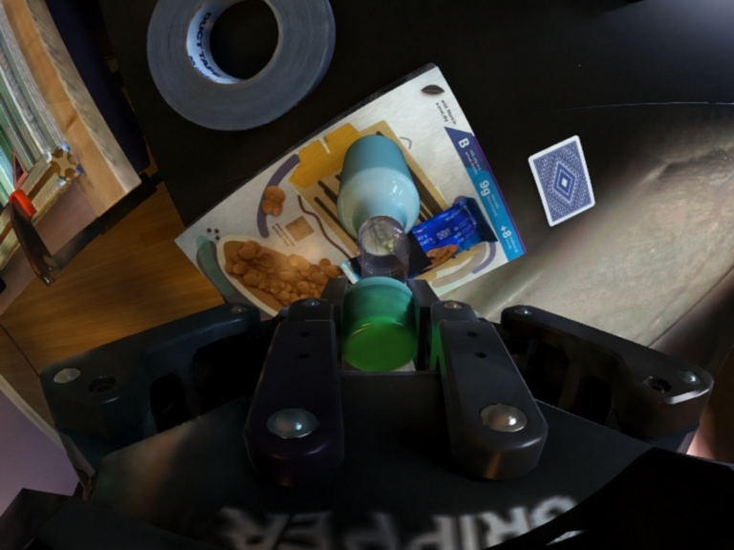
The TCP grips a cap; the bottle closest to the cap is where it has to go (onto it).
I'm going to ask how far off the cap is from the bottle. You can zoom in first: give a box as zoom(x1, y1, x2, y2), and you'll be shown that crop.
zoom(270, 150, 480, 360)
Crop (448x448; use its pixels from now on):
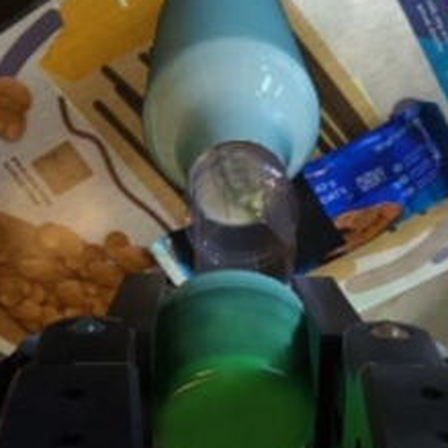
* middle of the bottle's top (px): (245, 261)
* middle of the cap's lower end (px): (230, 331)
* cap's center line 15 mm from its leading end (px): (232, 399)
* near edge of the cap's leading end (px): (225, 268)
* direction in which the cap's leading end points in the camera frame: [0.00, -0.60, 0.80]
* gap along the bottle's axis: 26.2 mm
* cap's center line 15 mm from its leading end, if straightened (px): (233, 396)
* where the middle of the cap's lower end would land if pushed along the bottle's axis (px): (226, 244)
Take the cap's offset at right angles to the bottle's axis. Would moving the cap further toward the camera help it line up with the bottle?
No
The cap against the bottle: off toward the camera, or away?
toward the camera
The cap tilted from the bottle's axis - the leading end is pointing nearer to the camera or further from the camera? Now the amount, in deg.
3° nearer
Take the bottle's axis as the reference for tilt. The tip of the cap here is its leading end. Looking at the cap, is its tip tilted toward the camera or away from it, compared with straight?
toward
